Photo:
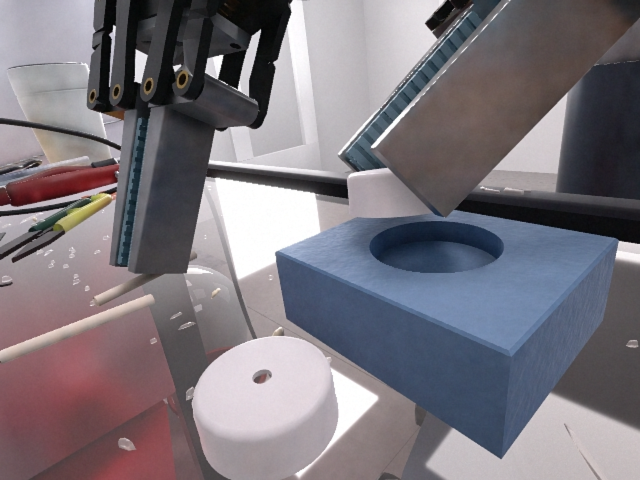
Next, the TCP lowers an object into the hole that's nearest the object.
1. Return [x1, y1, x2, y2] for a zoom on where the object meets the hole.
[240, 30, 600, 390]
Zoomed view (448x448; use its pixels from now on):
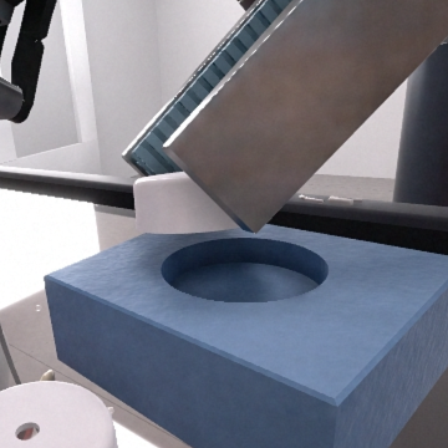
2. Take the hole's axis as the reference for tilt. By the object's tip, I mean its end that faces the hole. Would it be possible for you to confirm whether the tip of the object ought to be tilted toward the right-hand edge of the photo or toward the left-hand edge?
It ought to be tilted toward the left-hand edge.
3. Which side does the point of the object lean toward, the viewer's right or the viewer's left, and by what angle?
The viewer's right, 2°
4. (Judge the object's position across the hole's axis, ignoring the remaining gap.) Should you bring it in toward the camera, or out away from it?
In toward the camera
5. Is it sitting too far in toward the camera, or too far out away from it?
Too far out away from it
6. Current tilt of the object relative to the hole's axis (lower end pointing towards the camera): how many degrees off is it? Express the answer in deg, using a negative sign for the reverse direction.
10
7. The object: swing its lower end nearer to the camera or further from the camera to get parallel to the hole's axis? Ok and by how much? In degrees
further, 10°
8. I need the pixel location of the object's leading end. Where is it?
(200, 221)
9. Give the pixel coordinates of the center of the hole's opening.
(240, 265)
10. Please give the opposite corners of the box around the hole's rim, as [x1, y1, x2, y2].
[161, 237, 328, 302]
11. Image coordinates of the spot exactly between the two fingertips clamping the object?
(185, 177)
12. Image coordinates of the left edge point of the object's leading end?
(136, 226)
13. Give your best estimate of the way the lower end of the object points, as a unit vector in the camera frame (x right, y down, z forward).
[0.12, 0.97, 0.20]
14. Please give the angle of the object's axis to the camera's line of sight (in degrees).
82°
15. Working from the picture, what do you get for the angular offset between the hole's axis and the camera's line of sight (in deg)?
66°
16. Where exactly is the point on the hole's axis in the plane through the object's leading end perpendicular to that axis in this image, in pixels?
(240, 231)
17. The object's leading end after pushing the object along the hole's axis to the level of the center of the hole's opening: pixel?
(202, 253)
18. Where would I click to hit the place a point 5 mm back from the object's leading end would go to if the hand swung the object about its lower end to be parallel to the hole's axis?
(200, 201)
